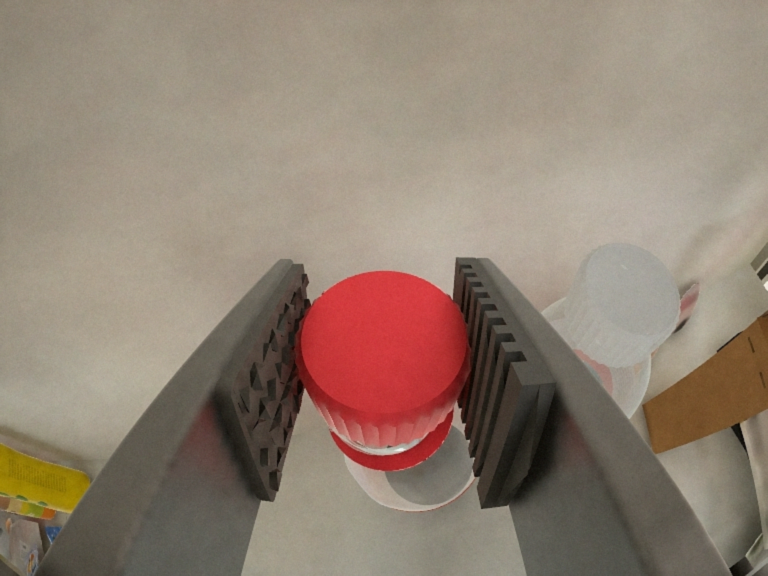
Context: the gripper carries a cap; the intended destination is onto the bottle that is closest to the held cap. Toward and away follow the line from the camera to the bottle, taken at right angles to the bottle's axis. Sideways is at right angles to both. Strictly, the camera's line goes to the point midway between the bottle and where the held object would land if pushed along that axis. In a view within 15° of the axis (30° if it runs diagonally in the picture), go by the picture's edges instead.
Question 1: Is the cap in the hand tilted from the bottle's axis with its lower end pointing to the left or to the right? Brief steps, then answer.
Lower end at (384, 375)
10 mm back along its center line: (384, 351)
If it were straight, that would be at (374, 356)
The difference has a component of 10.9 px to the right
At about 5.66 px/mm, that's 10.9 / 5.66 = 1.9 mm
Its back end leans asin(1.9 / 10) = 11° that way, so its lower end points to the left
Final answer: left

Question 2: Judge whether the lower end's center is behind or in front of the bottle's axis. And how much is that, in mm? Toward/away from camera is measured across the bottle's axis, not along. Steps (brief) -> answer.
Lower end at (384, 375), bottle at (376, 390)
Gap along the axis ≈ 3.6 mm
Pushed straight on, it lands at (387, 380)
Its miss has a component of 2.3 px away from the viewer
Scale that way ≈ 4.42 px/mm
Offset = 2.3 / 4.42 = 0.5 mm
Final answer: 0.5 mm behind
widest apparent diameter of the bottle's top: 120 px
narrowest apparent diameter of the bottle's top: 111 px
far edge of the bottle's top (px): (349, 344)
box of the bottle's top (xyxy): [320, 337, 436, 448]
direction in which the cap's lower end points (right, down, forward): [0.01, 0.63, 0.78]
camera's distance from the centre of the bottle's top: 7.5 cm
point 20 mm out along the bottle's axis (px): (351, 353)
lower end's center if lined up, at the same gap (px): (373, 384)
